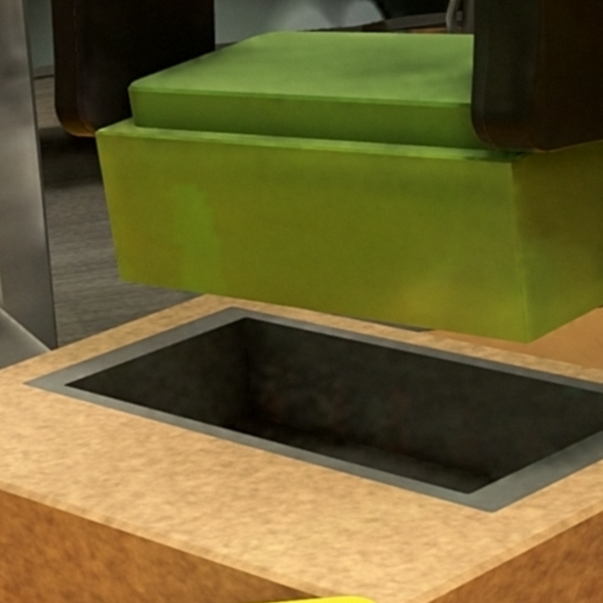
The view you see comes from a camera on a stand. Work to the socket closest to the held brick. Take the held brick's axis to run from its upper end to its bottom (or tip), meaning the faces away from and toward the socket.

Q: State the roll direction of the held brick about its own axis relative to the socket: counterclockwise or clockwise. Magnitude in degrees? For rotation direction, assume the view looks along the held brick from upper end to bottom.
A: 1 degree clockwise

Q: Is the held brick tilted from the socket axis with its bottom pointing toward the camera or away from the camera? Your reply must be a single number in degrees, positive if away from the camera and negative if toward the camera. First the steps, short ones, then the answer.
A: Bottom at (396, 266)
20 mm back along its center line: (375, 99)
If it were straight, that would be at (389, 97)
The difference has a component of 0.6 px toward the camera
At about 1.82 px/mm, that's 0.6 / 1.82 = 0.3 mm
Its upper end leans asin(0.3 / 20) = 1° that way, so its bottom points away from the camera
Answer: 1

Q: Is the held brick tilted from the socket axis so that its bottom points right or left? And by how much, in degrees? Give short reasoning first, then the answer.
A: Bottom at (396, 266)
20 mm back along its center line: (375, 99)
If it were straight, that would be at (389, 97)
The difference has a component of 14.5 px left
At about 8.91 px/mm, that's 14.5 / 8.91 = 1.6 mm
Its upper end leans asin(1.6 / 20) = 5° that way, so its bottom points right
Answer: 5 degrees right

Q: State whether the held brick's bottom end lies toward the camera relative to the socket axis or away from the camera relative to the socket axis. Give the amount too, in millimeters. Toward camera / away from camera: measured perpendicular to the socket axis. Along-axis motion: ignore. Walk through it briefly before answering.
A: Bottom at (396, 266), socket at (342, 394)
Gap along the axis ≈ 16.1 mm
Pushed straight in, it lands at (401, 395)
Its miss has a component of 4.4 px toward the camera
Scale that way ≈ 2.76 px/mm
Offset = 4.4 / 2.76 = 1.6 mm
Answer: 1.6 mm toward

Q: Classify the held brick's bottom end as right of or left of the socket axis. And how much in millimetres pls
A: 7.0 mm right

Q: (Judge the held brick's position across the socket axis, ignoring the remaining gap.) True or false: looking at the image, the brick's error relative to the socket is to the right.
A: True
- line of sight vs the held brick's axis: 73 degrees
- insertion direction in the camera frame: [0.11, 0.92, 0.39]
